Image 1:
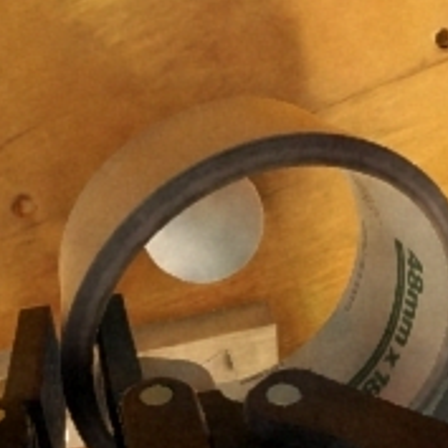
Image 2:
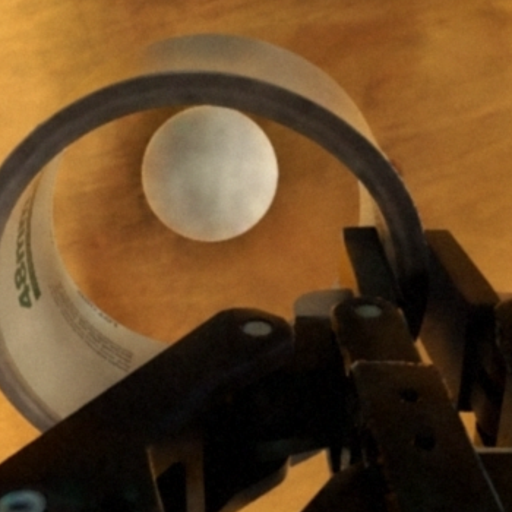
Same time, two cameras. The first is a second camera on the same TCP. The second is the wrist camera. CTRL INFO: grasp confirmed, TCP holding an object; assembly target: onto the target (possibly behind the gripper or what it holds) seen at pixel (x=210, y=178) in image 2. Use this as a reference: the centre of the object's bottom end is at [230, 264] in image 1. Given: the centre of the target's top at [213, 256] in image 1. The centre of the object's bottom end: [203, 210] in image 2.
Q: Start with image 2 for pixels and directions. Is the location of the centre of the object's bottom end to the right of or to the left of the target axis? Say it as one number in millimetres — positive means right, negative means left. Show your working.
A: Leading end at [203, 210], target at [210, 178]
Gap along the axis ≈ 13.9 mm
Pushed straight on, it lands at [203, 205]
Its miss has a component of 7.2 px left
Scale that way ≈ 3.69 px/mm
Offset = 7.2 / 3.69 = 2.0 mm
Answer: -2.0
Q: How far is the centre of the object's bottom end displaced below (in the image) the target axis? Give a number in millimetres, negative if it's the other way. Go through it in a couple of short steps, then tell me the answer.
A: Leading end at [203, 210], target at [210, 178]
Gap along the axis ≈ 13.9 mm
Pushed straight on, it lands at [203, 205]
Its miss has a component of 26.7 px toward the bottom of the picture
Scale that way ≈ 3.68 px/mm
Offset = 26.7 / 3.68 = 7.3 mm
Answer: 7.3
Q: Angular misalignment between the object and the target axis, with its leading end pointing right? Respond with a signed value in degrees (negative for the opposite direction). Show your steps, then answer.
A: Leading end at [203, 210]
30 mm back along its center line: [195, 258]
If it were straight, that would be at [203, 226]
The difference has a component of 8.2 px left
At about 4.62 px/mm, that's 8.2 / 4.62 = 1.8 mm
Its rear end leans asin(1.8 / 30) = 3° that way, so its leading end points right
Answer: 3
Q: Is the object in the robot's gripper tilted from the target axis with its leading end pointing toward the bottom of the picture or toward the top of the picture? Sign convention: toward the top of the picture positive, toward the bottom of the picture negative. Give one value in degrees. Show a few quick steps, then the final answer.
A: Leading end at [203, 210]
30 mm back along its center line: [195, 258]
If it were straight, that would be at [203, 226]
The difference has a component of 32.8 px toward the bottom of the picture
At about 4.56 px/mm, that's 32.8 / 4.56 = 7.2 mm
Its rear end leans asin(7.2 / 30) = 14° that way, so its leading end points toward the top of the picture
Answer: 14
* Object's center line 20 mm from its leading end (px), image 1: [251, 296]
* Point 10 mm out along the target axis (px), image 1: [220, 277]
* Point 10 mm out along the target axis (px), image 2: [211, 181]
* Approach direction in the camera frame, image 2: [-0.05, -0.11, 0.99]
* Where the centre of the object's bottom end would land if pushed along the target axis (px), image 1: [219, 235]
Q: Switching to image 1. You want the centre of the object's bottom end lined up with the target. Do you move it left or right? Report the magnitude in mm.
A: 3.6 mm left
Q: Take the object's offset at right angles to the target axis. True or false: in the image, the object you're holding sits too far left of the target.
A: False
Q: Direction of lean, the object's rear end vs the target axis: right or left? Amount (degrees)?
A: 7° right
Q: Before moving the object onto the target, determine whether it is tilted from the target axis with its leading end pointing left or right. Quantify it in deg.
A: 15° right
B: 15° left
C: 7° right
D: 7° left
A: D
